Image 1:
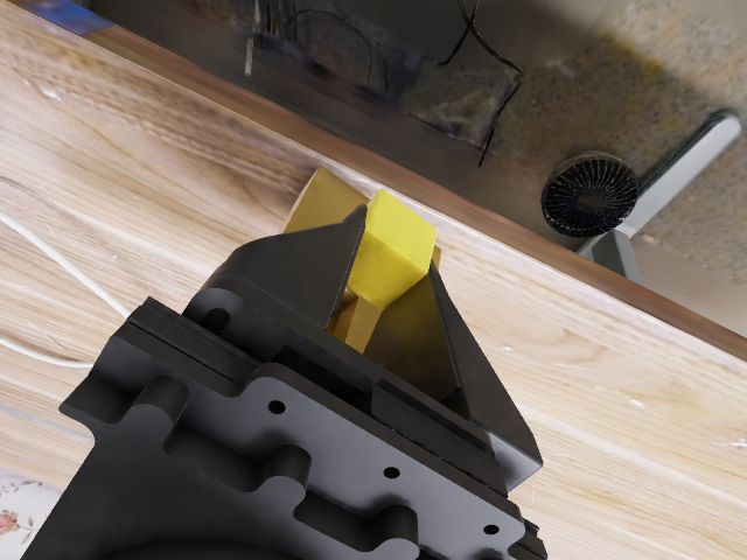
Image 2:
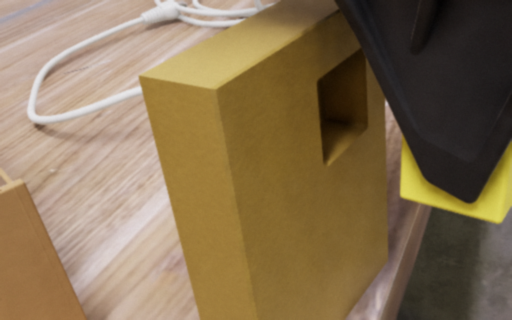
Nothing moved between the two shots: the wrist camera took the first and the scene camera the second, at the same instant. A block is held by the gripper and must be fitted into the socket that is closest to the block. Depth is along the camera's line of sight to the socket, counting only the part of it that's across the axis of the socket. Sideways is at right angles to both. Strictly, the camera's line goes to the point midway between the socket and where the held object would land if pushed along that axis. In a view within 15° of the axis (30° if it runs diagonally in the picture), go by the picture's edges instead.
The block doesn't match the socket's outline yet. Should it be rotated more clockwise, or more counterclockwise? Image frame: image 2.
It should be rotated more counterclockwise.
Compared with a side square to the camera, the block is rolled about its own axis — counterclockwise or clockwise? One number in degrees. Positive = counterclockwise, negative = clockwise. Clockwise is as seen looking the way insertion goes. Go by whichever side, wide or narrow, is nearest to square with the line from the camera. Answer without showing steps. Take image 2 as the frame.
28
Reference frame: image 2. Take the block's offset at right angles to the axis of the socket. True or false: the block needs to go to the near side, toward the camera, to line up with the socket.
False
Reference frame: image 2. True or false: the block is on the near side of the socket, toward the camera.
True
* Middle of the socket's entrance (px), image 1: (322, 303)
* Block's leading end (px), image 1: (362, 270)
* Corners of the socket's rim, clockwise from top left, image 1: (303, 261), (359, 296), (343, 347), (280, 311)
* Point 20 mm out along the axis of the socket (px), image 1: (351, 275)
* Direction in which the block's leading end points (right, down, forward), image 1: [-0.56, 0.53, 0.64]
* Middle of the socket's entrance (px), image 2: (344, 106)
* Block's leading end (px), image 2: (419, 135)
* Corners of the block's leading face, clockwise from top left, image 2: (401, 108), (440, 73), (435, 156), (398, 198)
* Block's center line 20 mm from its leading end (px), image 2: (504, 152)
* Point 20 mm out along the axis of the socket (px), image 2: (415, 119)
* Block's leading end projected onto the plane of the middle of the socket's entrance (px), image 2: (340, 120)
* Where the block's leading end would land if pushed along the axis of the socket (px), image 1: (330, 301)
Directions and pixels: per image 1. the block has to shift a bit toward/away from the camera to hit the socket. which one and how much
toward, 4 mm
